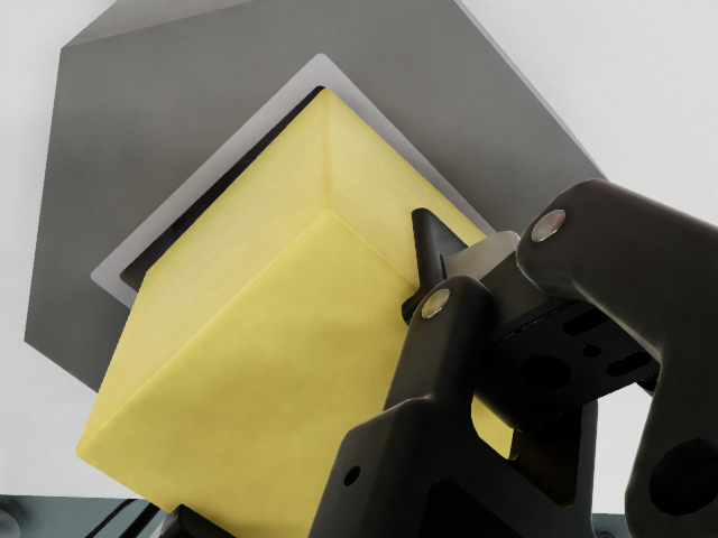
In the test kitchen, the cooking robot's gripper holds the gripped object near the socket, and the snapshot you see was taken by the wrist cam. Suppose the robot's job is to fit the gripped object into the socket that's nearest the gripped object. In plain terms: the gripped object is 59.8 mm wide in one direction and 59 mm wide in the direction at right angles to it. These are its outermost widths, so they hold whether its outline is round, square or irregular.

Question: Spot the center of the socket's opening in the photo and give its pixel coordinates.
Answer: (317,277)
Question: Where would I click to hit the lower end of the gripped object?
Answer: (330,266)
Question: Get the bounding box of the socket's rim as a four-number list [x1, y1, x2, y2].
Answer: [116, 82, 514, 431]
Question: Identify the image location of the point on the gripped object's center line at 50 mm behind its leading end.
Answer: (332,401)
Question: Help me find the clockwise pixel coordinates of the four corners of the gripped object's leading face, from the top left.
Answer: (326,84), (513,260), (333,412), (144,272)
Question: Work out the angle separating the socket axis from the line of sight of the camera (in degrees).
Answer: 30 degrees
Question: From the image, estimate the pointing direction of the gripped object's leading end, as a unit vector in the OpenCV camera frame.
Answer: [-0.04, -0.48, 0.88]
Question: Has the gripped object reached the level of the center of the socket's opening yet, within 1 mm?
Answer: Yes
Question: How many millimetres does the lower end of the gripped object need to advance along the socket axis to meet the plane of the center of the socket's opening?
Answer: 0.6 mm
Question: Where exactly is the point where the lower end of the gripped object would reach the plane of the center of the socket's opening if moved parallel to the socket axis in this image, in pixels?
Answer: (330,264)
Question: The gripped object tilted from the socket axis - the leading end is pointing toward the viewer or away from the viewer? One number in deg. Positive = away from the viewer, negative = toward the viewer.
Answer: 1
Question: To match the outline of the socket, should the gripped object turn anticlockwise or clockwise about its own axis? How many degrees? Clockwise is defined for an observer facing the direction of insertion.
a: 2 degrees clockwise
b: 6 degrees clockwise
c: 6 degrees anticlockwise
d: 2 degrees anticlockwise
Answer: a
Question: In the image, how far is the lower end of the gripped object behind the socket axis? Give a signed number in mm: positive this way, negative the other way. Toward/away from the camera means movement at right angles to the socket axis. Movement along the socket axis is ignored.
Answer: -3.5
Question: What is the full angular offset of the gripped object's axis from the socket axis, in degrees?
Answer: 1 degree
